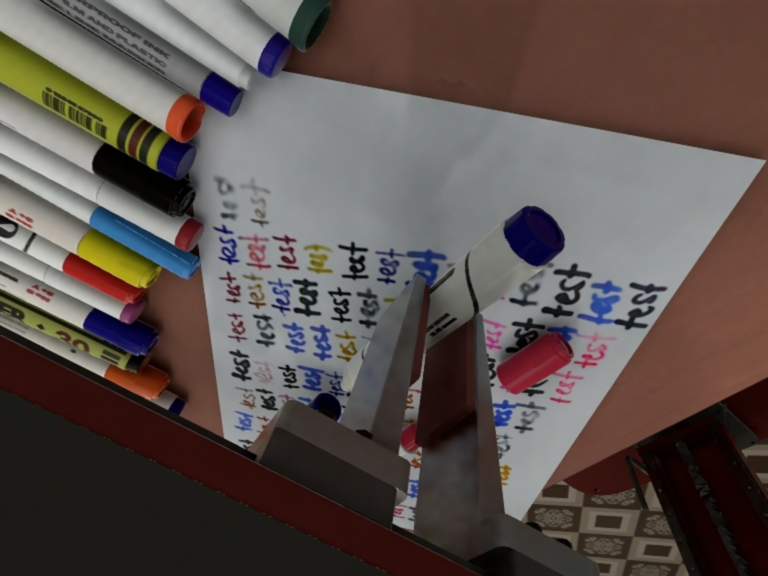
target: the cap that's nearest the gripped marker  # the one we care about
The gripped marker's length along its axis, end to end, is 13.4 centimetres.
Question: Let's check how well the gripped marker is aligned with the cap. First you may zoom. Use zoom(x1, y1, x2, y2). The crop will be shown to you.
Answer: zoom(280, 340, 380, 440)
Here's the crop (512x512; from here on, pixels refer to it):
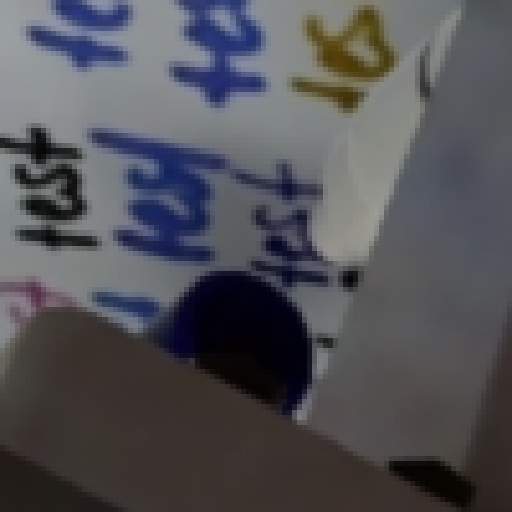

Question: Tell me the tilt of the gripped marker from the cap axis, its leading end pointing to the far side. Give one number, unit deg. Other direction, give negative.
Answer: 16

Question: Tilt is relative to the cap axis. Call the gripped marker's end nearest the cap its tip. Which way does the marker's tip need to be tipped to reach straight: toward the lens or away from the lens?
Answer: Toward the lens, by 16°.

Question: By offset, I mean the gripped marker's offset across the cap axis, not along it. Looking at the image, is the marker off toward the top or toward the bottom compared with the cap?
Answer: It's off toward the top of the image.

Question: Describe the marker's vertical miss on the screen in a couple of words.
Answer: Too far up
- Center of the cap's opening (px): (250, 342)
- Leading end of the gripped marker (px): (311, 253)
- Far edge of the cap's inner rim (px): (289, 310)
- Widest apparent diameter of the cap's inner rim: 137 px
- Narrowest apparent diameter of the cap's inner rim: 104 px
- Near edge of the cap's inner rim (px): (208, 376)
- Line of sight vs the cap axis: 42 deg
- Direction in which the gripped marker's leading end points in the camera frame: [-0.46, 0.48, 0.75]

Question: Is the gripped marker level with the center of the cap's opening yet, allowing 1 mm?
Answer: No
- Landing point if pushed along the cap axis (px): (220, 327)
